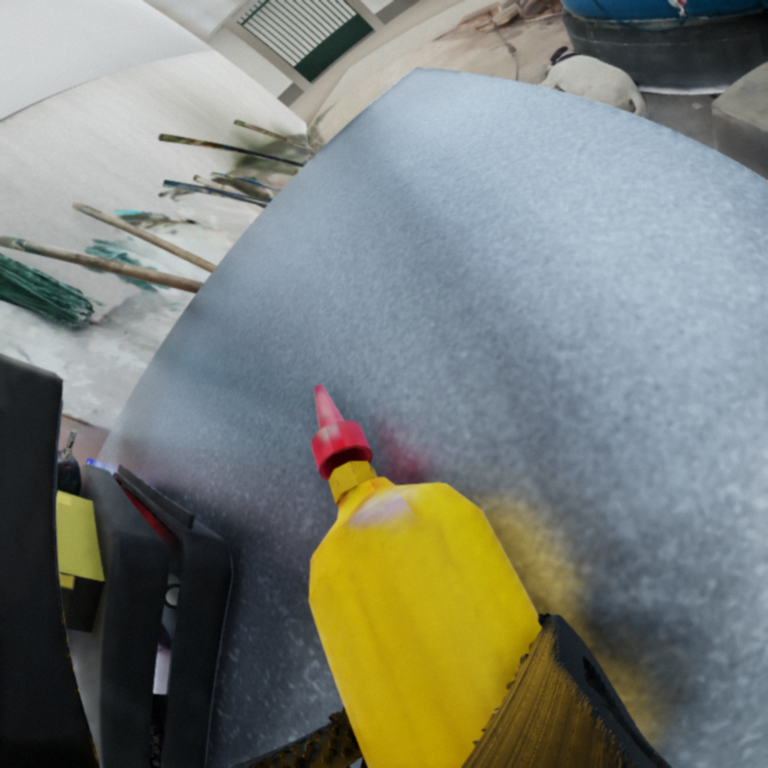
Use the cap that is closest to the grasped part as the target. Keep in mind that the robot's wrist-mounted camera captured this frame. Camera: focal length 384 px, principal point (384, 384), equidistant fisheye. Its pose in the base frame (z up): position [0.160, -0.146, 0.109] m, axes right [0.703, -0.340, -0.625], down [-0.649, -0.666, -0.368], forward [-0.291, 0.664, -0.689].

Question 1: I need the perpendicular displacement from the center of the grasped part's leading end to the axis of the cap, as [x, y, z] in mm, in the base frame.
[-1.5, 0.0, -1.4]
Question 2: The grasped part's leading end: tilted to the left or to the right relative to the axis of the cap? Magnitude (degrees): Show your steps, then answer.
Leading end at (351, 474)
50 mm back along its center line: (406, 621)
If it were straight, that would be at (409, 620)
The difference has a component of 2.5 px to the left
At about 3.78 px/mm, that's 2.5 / 3.78 = 0.7 mm
Its back end leans asin(0.7 / 50) = 1° that way, so its leading end points to the right
Final answer: Right, 1°
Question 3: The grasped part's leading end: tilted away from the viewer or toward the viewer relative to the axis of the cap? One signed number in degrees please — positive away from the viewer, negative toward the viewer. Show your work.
Leading end at (351, 474)
50 mm back along its center line: (406, 621)
If it were straight, that would be at (409, 620)
The difference has a component of 0.6 px toward the viewer
At about 0.46 px/mm, that's 0.6 / 0.46 = 1.3 mm
Its back end leans asin(1.3 / 50) = 1° that way, so its leading end points away from the viewer
Final answer: 1
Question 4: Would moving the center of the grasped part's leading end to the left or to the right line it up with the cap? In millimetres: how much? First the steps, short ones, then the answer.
Leading end at (351, 474), cap at (346, 463)
Gap along the axis ≈ 5.9 mm
Pushed straight in, it lands at (346, 460)
Its miss has a component of 1.3 px to the right
Scale that way ≈ 2.99 px/mm
Offset = 1.3 / 2.99 = 0.4 mm
Final answer: Left, 0.4 mm
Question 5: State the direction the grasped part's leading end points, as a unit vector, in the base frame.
[0.00, 1.00, -0.02]
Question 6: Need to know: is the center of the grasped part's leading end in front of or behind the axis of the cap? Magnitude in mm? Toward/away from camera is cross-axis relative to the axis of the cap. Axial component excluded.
In front, 2.0 mm
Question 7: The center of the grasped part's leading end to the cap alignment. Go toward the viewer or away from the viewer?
Away
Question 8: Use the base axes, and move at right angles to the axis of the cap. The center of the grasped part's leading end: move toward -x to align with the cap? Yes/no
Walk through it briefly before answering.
Move to the right ≈ -0.4 mm, along [0.82, 0.00, -0.57]
Move away from the viewer ≈ 2.0 mm, along [-0.57, 0.01, -0.82]
x: -0.4 × 0.82 + 2.0 × -0.57 = -1.5 mm
Final answer: Yes
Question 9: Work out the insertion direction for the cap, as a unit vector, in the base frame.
[0.00, 1.00, 0.01]
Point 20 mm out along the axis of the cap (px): (364, 514)
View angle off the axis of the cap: 58°
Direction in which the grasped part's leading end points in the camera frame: [-0.33, -0.66, 0.68]
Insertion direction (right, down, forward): [-0.34, -0.67, 0.66]
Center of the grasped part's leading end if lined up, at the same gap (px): (351, 477)
